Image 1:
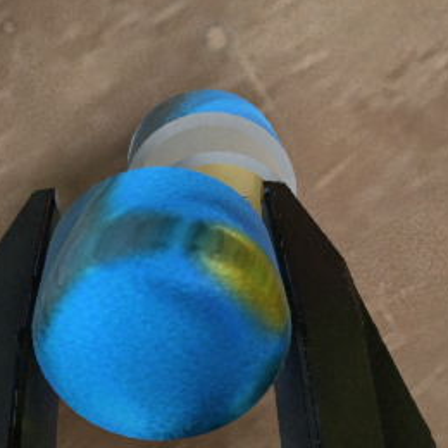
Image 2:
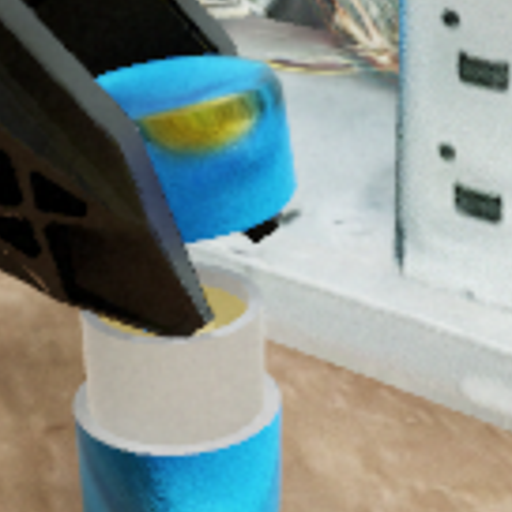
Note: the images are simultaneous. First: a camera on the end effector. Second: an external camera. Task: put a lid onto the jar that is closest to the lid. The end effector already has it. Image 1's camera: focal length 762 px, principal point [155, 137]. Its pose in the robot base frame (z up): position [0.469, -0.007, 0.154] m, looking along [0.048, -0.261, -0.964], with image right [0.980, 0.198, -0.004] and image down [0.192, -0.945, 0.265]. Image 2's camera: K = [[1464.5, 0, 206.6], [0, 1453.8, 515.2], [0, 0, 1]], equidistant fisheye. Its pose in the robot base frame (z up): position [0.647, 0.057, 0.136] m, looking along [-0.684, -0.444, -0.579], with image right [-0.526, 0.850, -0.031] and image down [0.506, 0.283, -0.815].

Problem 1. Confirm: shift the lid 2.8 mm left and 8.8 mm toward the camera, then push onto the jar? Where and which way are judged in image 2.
No. Swing the lid's rear end 7° right and 2° toward the camera, pivoting on its leading end. Then make that move, and slide it straight on.
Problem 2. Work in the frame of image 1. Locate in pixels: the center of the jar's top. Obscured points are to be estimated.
[217, 230]
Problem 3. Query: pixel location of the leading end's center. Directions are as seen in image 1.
[160, 265]
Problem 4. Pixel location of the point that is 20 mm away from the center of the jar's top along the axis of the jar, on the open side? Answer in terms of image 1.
[227, 286]
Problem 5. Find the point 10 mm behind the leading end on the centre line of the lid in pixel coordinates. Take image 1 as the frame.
[161, 305]
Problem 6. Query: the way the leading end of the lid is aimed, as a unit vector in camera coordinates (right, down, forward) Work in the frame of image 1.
[0.00, -0.38, 0.92]
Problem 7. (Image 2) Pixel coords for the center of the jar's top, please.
[171, 300]
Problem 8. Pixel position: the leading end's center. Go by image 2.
[186, 204]
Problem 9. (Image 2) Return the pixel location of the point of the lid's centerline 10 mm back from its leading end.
[175, 141]
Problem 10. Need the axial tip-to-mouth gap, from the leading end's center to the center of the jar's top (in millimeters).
11.7 mm
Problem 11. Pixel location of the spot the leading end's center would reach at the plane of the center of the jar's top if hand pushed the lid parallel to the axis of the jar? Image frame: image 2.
[189, 274]
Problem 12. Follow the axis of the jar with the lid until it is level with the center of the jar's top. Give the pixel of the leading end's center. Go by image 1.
[160, 235]
